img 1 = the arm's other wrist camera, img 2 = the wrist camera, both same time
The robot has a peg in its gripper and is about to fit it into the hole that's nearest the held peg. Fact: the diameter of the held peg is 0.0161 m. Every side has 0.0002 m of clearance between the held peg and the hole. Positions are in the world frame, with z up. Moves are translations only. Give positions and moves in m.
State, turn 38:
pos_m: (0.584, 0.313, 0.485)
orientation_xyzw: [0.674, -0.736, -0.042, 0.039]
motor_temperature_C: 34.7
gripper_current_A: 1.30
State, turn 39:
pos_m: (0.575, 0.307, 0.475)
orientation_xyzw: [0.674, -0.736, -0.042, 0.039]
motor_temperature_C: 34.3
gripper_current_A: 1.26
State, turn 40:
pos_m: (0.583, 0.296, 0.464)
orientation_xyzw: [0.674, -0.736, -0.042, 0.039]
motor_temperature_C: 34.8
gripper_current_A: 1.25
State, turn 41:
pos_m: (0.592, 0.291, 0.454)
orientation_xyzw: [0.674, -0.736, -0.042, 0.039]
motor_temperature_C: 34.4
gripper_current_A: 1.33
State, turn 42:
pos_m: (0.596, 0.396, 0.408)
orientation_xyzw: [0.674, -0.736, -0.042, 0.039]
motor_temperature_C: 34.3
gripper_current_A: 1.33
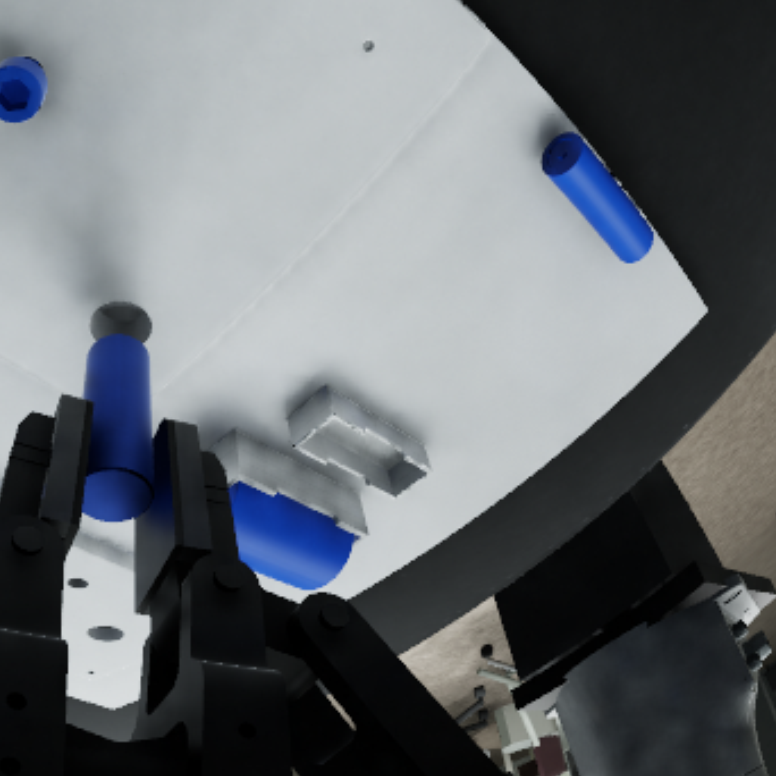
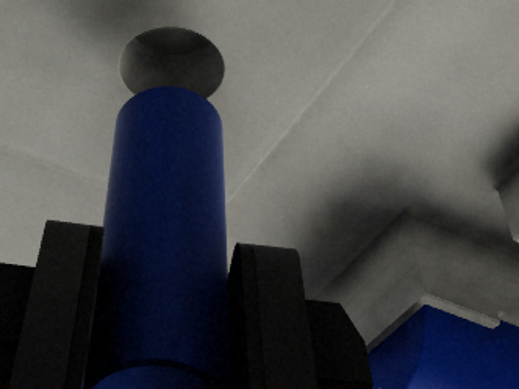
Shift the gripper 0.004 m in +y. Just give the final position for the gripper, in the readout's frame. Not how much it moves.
(0.596, 0.400, 0.408)
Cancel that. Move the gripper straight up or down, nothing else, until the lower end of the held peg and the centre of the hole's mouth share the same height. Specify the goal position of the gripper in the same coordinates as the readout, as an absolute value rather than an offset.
(0.596, 0.396, 0.395)
